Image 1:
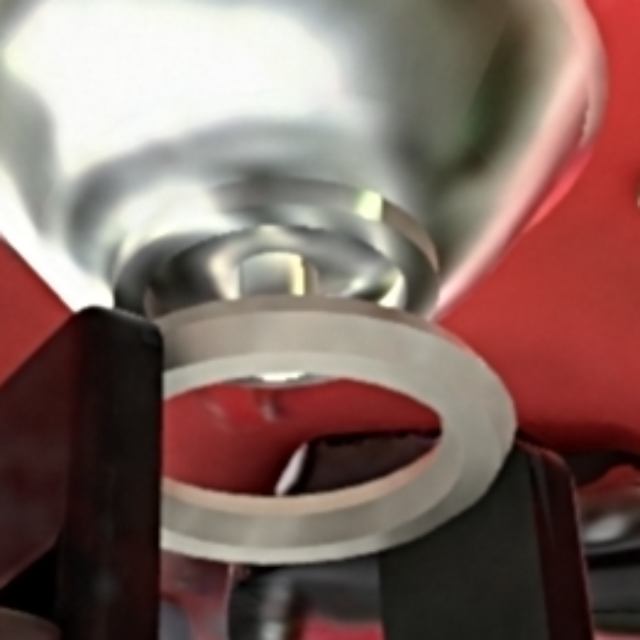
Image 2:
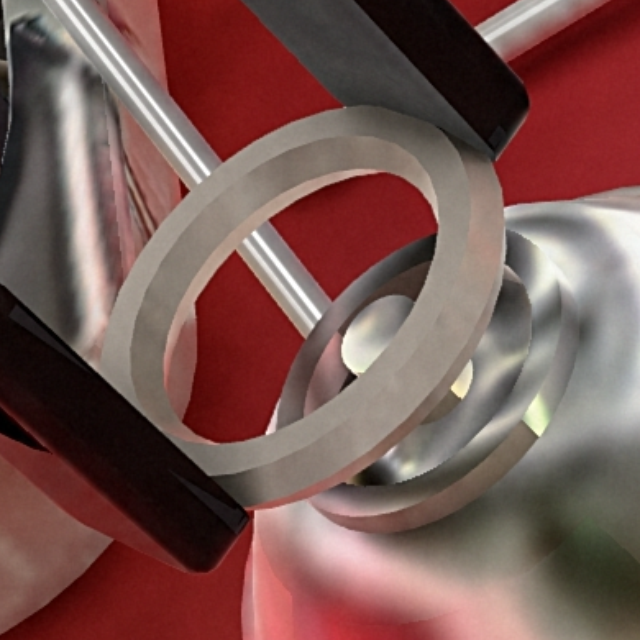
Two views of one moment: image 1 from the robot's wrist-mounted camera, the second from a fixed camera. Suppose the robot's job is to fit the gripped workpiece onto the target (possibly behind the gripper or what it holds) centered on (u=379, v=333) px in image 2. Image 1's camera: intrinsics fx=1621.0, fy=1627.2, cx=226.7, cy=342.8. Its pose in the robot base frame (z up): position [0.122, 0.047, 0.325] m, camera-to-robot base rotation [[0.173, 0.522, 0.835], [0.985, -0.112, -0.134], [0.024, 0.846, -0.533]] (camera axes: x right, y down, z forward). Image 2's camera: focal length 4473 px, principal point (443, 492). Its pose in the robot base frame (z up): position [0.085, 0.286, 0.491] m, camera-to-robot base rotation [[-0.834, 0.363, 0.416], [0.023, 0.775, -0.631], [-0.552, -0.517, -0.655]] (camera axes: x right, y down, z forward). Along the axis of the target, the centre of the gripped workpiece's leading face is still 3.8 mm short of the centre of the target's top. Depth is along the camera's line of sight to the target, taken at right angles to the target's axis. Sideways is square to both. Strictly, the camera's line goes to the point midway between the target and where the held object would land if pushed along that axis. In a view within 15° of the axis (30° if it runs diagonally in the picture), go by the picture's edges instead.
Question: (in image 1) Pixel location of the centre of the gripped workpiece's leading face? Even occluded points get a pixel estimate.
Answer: (282, 415)
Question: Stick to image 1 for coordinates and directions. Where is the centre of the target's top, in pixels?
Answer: (277, 356)
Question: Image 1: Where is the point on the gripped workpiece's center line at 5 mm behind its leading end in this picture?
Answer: (283, 463)
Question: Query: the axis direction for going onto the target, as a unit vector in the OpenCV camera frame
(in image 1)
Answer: [-0.02, -0.85, 0.53]
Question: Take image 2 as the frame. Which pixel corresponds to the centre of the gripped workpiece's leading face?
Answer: (317, 323)
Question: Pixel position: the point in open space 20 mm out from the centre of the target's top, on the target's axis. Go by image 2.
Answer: (245, 204)
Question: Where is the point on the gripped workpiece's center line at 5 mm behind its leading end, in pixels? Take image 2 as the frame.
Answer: (285, 290)
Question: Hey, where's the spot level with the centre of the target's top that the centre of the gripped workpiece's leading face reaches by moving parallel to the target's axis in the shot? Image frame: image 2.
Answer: (342, 347)
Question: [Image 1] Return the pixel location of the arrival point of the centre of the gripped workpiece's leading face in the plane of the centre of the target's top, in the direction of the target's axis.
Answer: (280, 378)
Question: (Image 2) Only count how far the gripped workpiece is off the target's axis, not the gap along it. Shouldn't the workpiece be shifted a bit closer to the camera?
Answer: Yes
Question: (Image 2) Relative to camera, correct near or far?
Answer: Near
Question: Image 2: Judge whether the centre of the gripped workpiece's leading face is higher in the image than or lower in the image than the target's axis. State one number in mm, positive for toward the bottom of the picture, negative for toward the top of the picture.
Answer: 3.1
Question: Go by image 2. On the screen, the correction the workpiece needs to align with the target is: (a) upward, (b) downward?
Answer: (a) upward
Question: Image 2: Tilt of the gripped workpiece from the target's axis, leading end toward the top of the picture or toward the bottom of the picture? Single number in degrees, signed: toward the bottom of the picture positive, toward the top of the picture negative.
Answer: 1.2
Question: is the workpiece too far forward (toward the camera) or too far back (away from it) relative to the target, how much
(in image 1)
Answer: too far back, 3.9 mm
